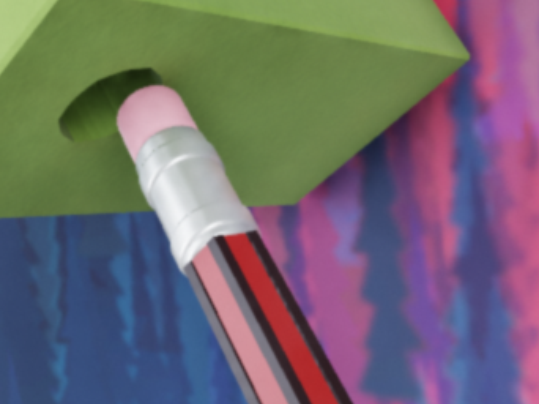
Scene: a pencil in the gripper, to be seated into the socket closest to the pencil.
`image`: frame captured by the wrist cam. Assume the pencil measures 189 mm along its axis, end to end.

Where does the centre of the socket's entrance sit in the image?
(111, 106)
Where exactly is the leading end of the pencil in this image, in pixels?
(147, 109)
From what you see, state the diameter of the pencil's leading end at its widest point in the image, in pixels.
69 px
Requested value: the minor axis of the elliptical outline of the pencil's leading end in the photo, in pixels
50 px
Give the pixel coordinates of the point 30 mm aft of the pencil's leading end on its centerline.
(259, 327)
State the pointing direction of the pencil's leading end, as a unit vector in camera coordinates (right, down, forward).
[-0.31, -0.74, 0.59]
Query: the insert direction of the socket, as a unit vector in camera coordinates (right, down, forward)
[-0.43, -0.85, 0.29]
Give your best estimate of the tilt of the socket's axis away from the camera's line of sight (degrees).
63°
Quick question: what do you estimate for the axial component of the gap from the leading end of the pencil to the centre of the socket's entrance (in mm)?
1 mm
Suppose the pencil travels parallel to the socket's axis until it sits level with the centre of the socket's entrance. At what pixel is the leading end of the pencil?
(143, 102)
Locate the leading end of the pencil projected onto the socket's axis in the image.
(115, 114)
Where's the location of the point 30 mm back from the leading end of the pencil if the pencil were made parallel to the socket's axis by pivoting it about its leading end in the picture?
(284, 360)
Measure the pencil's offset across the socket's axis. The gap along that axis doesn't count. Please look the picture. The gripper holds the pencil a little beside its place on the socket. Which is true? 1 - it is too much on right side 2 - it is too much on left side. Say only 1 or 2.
1
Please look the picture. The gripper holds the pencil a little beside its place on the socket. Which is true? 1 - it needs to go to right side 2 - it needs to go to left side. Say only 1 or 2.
2
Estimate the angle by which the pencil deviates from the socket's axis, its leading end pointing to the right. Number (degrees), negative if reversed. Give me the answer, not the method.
1
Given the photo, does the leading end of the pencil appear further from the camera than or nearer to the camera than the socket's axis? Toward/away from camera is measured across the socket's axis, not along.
further
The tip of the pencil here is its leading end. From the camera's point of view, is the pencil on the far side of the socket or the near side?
The far side
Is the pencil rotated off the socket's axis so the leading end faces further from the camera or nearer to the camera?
further
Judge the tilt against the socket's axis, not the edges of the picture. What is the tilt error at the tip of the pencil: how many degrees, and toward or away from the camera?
20° away from the camera
